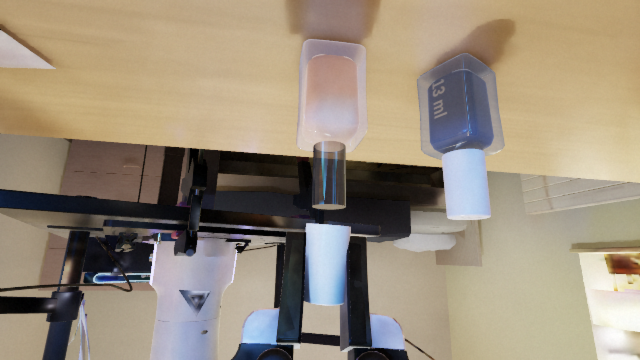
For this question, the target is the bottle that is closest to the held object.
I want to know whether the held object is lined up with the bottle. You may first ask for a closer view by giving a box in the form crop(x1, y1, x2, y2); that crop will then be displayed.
crop(230, 140, 390, 300)
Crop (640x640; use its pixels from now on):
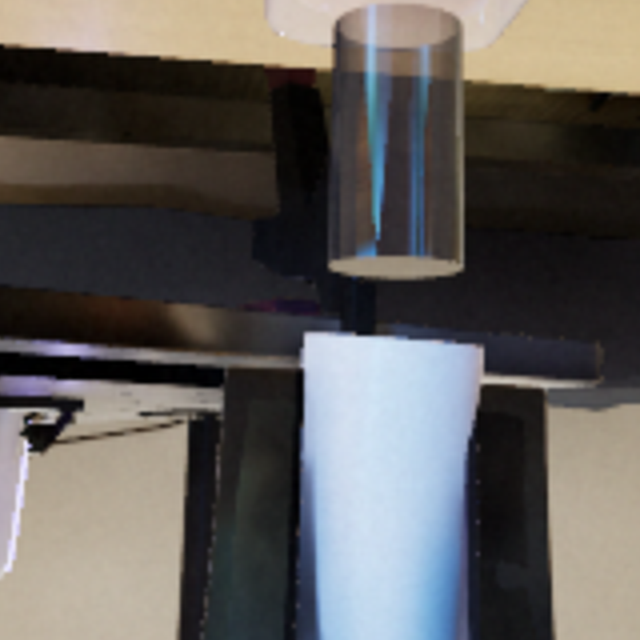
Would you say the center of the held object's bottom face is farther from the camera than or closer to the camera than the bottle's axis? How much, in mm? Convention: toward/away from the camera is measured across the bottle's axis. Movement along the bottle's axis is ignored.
Unclear from this view: somewhere between 8.0 mm closer and 3.0 mm farther. I'd look again from closer, or from another side.
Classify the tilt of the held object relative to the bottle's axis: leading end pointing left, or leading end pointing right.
Right
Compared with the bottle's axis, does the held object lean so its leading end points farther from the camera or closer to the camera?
Closer
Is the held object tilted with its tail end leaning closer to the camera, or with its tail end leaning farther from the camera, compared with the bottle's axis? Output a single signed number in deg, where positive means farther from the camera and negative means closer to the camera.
4
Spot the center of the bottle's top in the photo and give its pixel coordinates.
x=395, y=268
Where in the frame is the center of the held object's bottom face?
x=394, y=340
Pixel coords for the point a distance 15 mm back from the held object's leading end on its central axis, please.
x=382, y=502
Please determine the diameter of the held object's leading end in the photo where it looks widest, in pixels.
180
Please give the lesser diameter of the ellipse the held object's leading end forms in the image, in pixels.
5
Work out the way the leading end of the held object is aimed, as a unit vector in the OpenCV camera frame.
[0.08, -0.98, 0.17]
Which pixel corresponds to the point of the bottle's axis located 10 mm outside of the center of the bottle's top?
x=394, y=372
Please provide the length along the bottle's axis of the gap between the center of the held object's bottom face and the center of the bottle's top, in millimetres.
7.1
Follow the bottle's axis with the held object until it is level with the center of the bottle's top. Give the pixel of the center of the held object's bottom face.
x=395, y=267
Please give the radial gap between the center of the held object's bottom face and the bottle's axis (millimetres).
0.5
